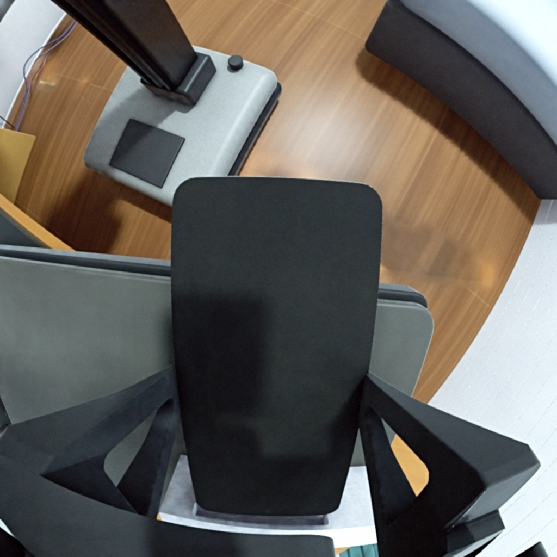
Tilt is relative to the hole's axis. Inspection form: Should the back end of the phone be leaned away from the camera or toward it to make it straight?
The back end should be leaned 5° toward the camera.

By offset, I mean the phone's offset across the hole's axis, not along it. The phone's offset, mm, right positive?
3.2 mm

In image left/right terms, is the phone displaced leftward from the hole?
No

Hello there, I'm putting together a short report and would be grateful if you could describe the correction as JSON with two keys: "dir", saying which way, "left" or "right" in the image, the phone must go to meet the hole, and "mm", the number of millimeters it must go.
{"dir": "left", "mm": 3.2}

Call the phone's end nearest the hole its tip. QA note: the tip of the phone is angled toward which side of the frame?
Right

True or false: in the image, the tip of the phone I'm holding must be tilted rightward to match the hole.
False
